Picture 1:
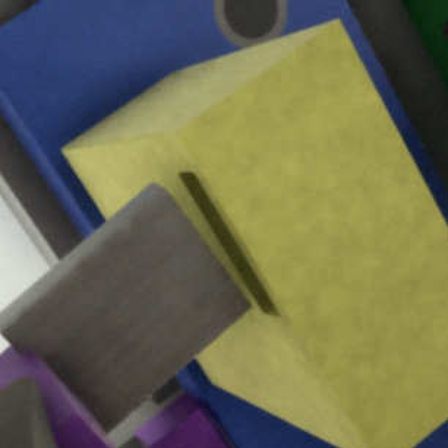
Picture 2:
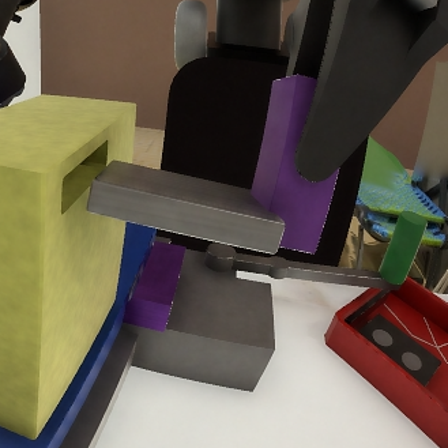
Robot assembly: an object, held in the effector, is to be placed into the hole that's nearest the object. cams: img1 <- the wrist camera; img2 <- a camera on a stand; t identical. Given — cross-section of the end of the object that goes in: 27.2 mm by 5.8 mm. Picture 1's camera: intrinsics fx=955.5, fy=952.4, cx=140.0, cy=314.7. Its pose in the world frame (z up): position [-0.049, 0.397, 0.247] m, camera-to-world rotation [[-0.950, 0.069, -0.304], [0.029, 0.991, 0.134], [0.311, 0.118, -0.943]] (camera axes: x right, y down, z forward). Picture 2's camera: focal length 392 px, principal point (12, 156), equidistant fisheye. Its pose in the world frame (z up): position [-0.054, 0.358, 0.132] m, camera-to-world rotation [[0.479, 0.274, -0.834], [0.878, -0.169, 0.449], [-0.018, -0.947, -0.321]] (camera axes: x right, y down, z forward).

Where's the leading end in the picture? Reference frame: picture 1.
(205, 245)

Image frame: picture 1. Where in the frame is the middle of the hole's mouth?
(230, 245)

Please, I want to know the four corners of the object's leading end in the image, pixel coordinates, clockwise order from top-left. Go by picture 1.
(152, 179), (166, 186), (254, 307), (239, 296)

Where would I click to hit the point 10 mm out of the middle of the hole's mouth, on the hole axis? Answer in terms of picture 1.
(182, 280)

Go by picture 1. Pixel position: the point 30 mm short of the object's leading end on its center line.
(65, 365)

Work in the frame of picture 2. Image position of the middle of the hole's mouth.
(88, 172)

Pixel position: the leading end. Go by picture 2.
(100, 181)

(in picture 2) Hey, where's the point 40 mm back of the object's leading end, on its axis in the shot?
(289, 223)

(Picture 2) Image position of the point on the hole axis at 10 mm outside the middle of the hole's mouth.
(135, 180)

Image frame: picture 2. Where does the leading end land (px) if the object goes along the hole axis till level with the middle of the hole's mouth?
(84, 178)

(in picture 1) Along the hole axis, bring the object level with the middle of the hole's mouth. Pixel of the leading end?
(221, 233)

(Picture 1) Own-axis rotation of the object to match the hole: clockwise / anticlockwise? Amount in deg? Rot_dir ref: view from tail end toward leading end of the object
anticlockwise, 11.0 degrees

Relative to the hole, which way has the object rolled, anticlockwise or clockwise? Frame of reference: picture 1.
clockwise

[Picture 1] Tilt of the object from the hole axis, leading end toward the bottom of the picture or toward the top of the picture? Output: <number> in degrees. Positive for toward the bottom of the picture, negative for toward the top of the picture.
-4.7

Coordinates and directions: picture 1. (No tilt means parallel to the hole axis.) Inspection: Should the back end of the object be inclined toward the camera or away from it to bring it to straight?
The back end should be inclined 7.4° toward the camera.

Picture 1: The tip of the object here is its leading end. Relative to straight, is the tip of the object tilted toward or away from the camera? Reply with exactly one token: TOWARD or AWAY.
TOWARD

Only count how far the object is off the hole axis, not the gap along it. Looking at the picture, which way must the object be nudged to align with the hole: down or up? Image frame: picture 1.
Down

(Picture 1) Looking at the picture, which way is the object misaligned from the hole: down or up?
Up

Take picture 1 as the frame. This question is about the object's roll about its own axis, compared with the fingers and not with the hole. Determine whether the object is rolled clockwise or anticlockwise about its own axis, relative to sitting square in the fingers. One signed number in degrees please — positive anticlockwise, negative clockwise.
0.6

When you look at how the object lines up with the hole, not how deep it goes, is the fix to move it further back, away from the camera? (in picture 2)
Yes
